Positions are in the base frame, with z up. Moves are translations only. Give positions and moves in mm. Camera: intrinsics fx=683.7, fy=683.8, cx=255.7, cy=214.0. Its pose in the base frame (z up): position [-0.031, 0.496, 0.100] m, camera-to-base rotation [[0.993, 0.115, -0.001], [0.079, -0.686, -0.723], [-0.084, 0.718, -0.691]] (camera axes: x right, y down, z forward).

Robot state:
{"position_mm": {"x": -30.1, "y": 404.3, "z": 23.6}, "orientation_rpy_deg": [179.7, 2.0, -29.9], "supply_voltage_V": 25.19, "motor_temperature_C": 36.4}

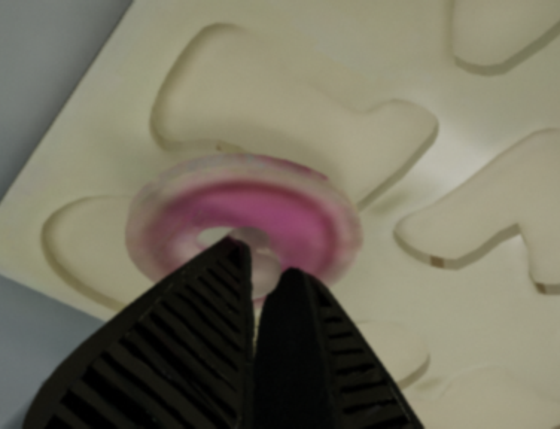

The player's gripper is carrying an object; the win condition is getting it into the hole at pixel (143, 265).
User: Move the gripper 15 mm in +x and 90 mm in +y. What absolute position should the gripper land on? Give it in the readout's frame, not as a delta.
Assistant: {"x": -15.1, "y": 494.3, "z": 23.6}
